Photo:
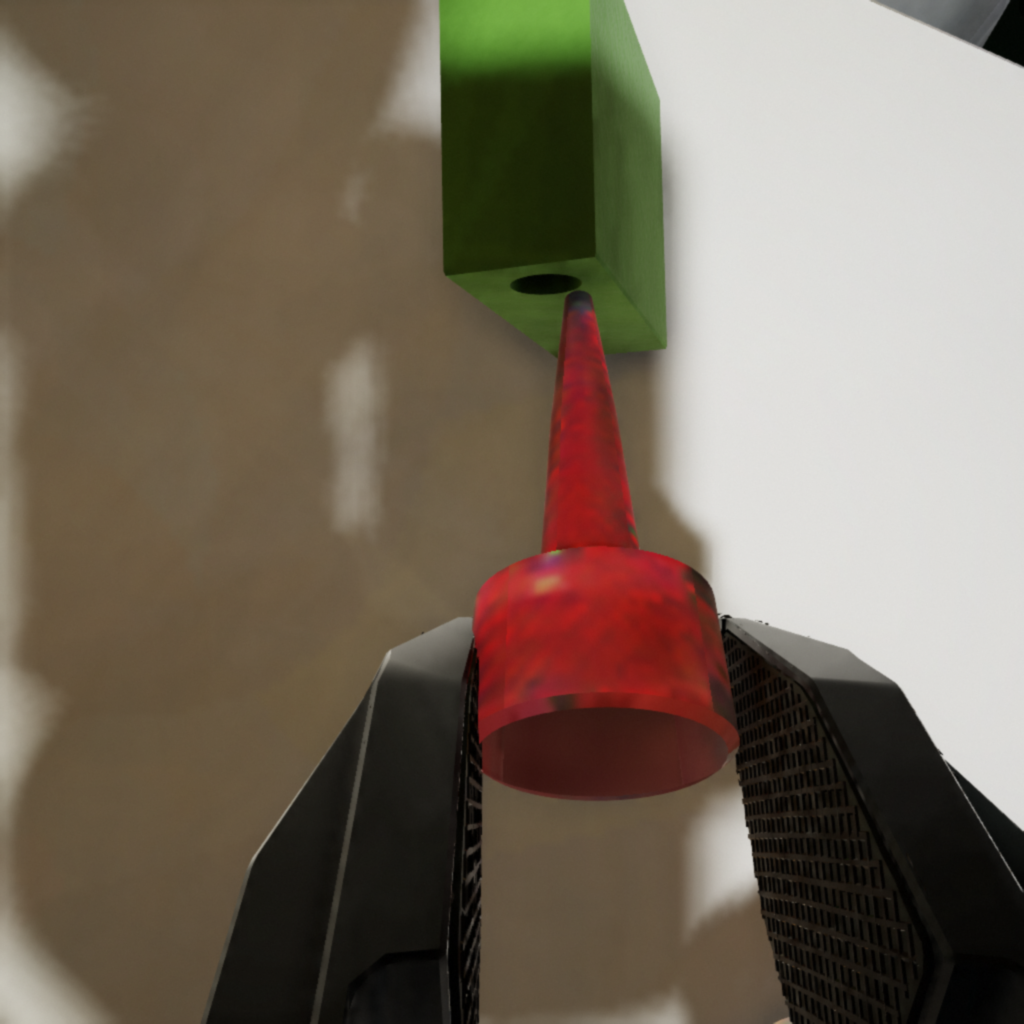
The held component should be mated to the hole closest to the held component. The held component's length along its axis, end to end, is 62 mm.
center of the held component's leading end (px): [578, 300]
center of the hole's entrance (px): [545, 284]
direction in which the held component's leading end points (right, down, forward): [0.00, -0.84, 0.54]
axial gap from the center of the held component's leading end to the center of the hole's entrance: 3 mm
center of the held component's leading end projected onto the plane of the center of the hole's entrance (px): [577, 278]

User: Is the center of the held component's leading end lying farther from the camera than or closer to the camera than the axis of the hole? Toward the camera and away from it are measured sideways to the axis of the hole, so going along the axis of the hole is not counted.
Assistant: closer

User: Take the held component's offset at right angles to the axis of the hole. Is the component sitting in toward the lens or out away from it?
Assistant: in

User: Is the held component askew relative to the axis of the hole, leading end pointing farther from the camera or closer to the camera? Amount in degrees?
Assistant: farther, 29.8°

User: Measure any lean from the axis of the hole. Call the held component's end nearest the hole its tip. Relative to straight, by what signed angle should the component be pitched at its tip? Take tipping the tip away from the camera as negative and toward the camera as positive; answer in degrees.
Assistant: +29.8°
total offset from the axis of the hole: 5 mm
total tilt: 29.8°
